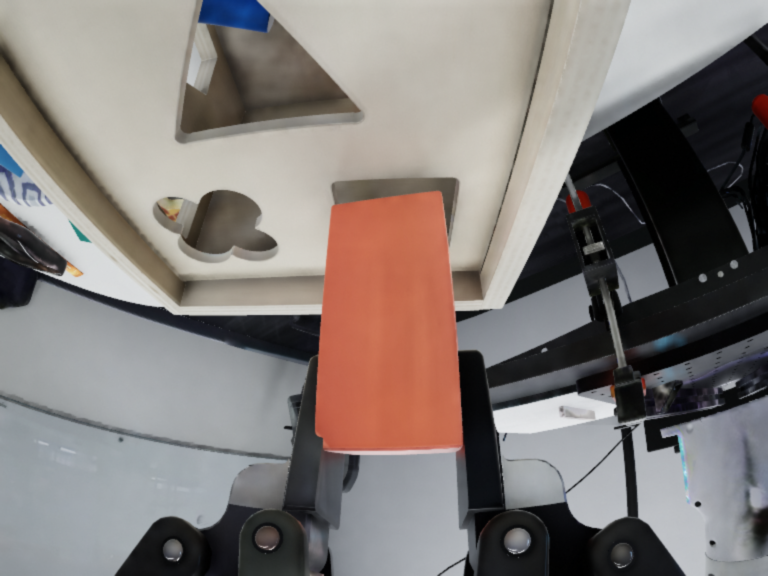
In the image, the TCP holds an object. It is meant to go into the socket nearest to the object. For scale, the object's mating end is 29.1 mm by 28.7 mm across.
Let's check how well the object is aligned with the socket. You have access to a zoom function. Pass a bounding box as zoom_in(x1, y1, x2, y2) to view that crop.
zoom_in(140, 80, 600, 540)
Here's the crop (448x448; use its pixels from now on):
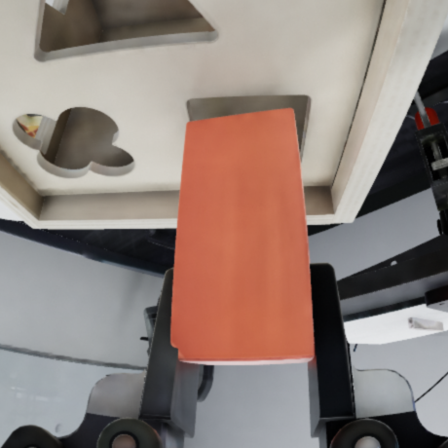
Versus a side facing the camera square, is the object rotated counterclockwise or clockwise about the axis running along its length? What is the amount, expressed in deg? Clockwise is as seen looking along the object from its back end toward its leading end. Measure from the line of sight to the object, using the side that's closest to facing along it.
Counterclockwise, 10°
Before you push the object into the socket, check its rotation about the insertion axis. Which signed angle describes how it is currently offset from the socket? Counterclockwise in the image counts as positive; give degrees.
+9°
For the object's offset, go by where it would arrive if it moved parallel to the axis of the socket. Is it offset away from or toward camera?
Toward
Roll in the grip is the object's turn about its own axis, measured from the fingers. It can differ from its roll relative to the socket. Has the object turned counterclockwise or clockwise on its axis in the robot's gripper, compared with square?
Counterclockwise
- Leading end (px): (248, 144)
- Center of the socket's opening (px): (250, 135)
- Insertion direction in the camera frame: [0.00, -0.89, 0.46]
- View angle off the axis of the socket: 52°
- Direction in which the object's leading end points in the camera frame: [-0.01, -0.89, 0.45]
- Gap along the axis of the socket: 6 mm
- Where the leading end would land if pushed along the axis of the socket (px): (248, 127)
